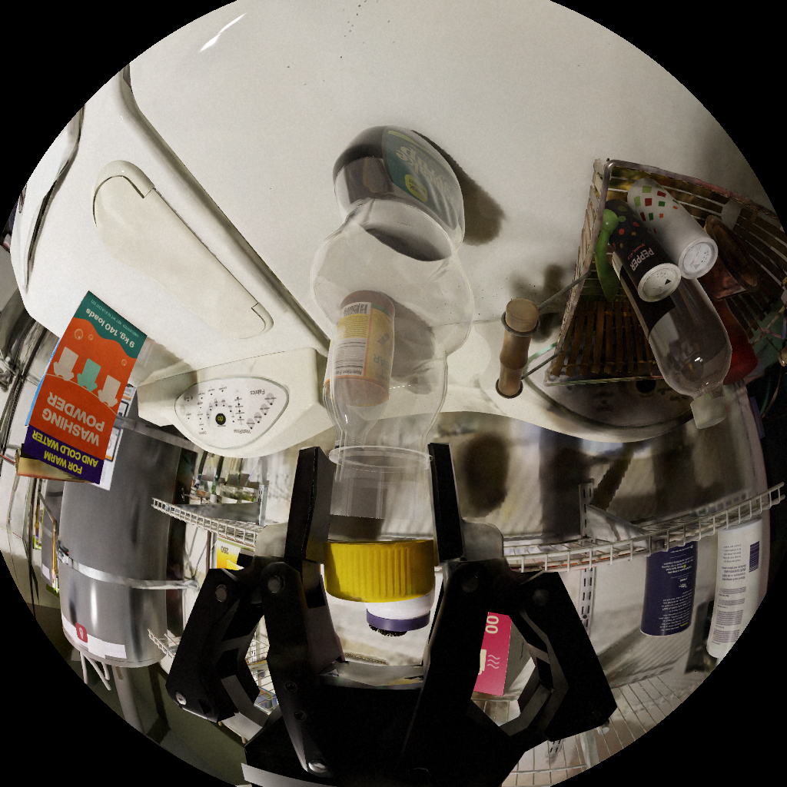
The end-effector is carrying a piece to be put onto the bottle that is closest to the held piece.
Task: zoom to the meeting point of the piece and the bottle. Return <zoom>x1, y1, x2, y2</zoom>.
<zoom>300, 480, 460, 640</zoom>
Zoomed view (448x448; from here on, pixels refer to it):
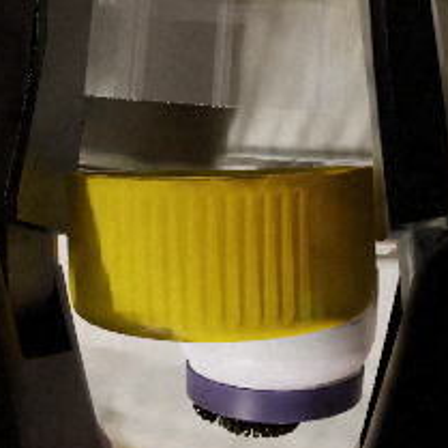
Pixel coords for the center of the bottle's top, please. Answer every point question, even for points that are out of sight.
[218, 107]
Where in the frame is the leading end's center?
[219, 172]
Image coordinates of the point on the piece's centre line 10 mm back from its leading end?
[222, 257]
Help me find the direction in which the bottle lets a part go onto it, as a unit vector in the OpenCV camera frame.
[0.05, -0.91, 0.42]
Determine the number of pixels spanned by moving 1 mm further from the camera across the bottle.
0.0
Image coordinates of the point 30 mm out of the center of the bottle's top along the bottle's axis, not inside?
[202, 365]
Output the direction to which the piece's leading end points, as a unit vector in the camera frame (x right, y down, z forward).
[-0.04, -0.88, 0.46]
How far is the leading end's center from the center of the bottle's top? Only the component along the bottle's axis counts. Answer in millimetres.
8 mm
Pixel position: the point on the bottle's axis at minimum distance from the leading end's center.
[214, 176]
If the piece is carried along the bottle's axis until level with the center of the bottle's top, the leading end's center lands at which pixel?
[223, 107]
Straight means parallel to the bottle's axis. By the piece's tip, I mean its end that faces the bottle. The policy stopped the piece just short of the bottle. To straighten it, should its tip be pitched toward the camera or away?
Its tip should be pitched toward the camera.
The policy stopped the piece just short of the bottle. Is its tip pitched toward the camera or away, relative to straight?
Its tip is pitched away from the camera.
